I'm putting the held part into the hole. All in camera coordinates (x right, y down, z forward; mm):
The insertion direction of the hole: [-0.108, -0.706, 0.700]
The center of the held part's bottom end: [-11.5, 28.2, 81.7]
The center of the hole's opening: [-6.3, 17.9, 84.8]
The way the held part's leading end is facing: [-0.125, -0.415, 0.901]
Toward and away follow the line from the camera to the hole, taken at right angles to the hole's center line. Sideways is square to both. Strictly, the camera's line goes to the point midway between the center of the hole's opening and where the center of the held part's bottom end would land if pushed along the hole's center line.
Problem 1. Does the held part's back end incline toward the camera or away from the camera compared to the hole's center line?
toward
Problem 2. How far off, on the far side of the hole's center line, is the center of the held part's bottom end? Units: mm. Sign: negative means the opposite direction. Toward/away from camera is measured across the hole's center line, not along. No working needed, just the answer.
5.5
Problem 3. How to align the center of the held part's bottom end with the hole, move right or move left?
right
